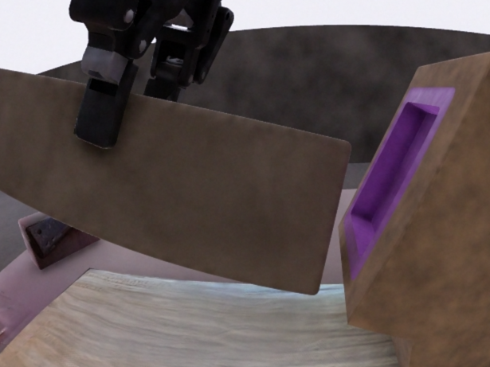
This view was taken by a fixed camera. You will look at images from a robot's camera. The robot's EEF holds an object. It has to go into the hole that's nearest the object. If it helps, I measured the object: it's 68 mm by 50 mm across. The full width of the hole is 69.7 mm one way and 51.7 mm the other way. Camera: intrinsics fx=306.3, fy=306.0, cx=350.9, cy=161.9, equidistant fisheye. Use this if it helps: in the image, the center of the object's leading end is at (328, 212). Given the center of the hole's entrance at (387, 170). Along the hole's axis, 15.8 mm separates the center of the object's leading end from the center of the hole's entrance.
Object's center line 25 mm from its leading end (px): (277, 201)
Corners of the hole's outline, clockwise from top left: (406, 101), (441, 107), (359, 259), (350, 212)
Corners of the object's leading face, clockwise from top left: (337, 144), (353, 143), (318, 297), (312, 258)
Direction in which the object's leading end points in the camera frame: [0.96, 0.22, 0.18]
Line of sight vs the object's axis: 82°
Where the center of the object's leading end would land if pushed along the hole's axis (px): (358, 224)

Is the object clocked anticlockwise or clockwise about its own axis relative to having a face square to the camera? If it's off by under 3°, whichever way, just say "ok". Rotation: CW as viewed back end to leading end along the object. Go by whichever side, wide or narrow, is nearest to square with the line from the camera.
Clockwise

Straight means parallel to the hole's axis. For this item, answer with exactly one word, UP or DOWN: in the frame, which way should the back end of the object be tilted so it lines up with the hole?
UP

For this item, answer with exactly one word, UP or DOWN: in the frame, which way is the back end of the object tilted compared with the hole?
DOWN

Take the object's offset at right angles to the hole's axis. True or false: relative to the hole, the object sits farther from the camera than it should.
True

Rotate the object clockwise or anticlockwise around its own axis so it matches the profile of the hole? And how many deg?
12° clockwise

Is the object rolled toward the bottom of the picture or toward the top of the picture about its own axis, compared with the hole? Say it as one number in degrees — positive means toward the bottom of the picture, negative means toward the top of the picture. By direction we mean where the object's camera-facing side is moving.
-12
